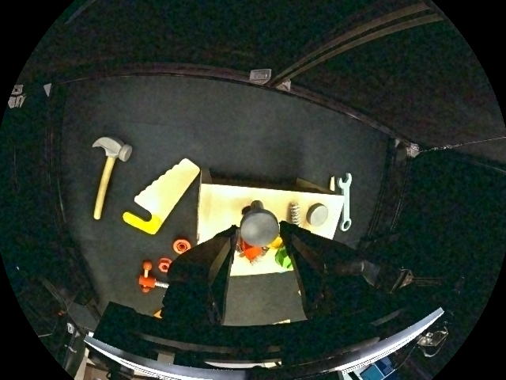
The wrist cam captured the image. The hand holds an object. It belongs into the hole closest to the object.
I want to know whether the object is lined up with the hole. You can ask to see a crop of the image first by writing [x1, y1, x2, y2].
[220, 160, 320, 260]
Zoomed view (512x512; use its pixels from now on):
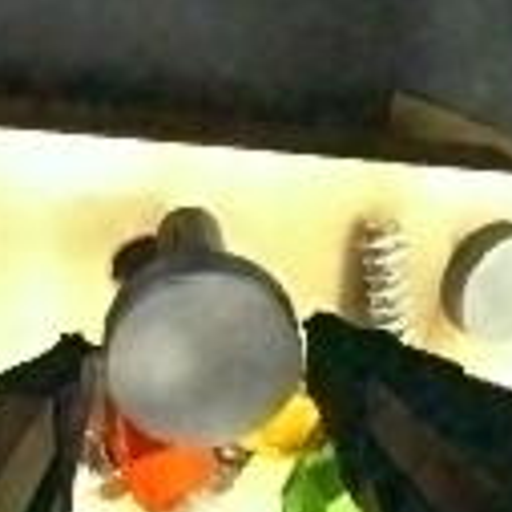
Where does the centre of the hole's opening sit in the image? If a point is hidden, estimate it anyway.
[145, 270]
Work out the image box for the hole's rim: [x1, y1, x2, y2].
[110, 236, 179, 302]
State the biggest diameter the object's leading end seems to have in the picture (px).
66
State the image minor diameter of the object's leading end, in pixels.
61
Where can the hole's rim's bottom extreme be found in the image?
[145, 302]
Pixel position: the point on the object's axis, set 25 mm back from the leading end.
[194, 287]
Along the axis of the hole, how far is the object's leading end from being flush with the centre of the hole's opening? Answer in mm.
11.3 mm
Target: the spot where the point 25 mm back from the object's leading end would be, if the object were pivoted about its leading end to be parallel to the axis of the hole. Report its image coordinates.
[231, 282]
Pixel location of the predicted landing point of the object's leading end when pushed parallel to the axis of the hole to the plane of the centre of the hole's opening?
[173, 218]
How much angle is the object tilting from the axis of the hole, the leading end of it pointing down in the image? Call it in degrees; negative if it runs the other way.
-1.2
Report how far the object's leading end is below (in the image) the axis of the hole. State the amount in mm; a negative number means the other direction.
-11.5
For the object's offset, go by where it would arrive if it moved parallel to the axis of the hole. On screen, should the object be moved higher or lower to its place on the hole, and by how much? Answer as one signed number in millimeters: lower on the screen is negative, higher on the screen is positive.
-11.5 mm
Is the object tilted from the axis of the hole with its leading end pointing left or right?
right
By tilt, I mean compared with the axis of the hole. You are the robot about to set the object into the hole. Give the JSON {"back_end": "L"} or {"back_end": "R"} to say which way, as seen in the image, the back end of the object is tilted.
{"back_end": "L"}
